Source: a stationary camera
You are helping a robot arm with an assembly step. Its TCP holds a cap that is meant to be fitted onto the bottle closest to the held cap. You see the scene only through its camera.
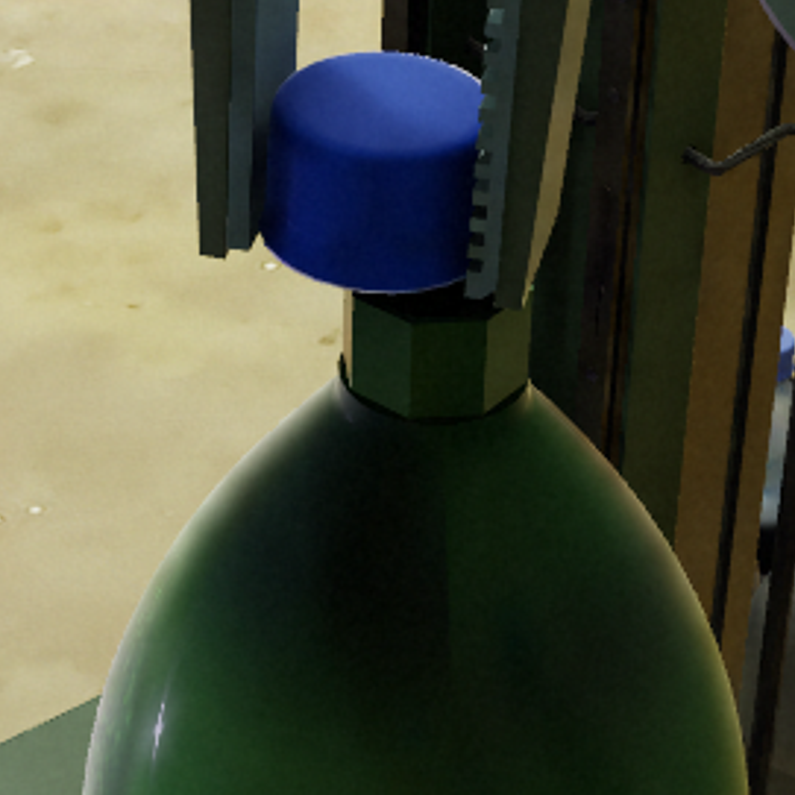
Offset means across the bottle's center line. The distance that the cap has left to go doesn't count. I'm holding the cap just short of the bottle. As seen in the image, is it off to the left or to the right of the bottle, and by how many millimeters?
To the left, 8 mm

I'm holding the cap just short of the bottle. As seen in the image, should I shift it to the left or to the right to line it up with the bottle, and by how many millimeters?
To the right, 8 mm

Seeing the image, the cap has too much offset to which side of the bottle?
The left
